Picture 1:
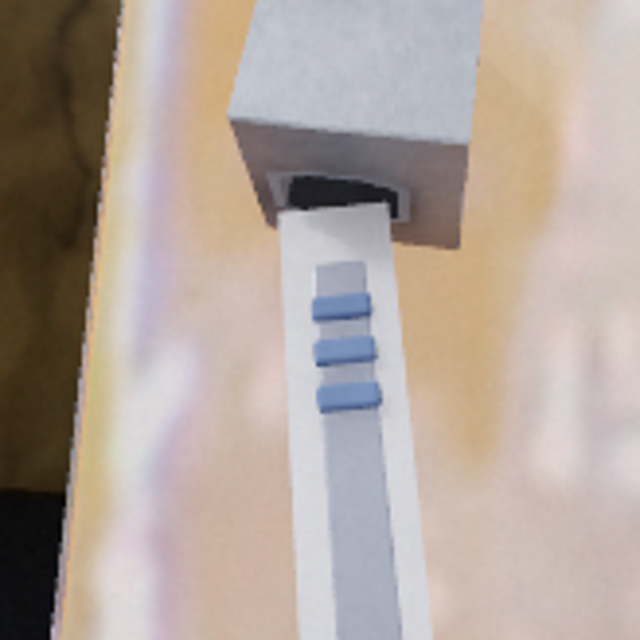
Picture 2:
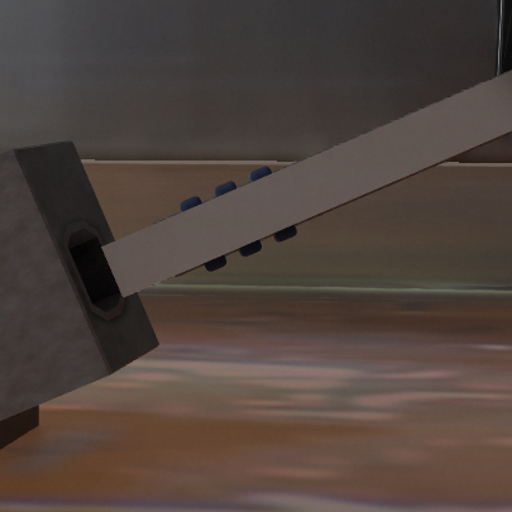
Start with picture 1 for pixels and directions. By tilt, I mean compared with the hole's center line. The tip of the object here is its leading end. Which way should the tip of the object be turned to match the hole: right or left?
Right
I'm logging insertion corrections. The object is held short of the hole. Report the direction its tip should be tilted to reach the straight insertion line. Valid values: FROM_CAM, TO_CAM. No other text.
TO_CAM
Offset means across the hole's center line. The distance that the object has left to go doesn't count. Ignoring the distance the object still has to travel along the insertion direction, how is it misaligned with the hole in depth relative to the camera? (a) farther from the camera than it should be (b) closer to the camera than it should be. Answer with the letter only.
a
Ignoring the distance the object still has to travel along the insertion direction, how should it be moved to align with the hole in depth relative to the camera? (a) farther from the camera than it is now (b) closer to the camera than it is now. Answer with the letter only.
b
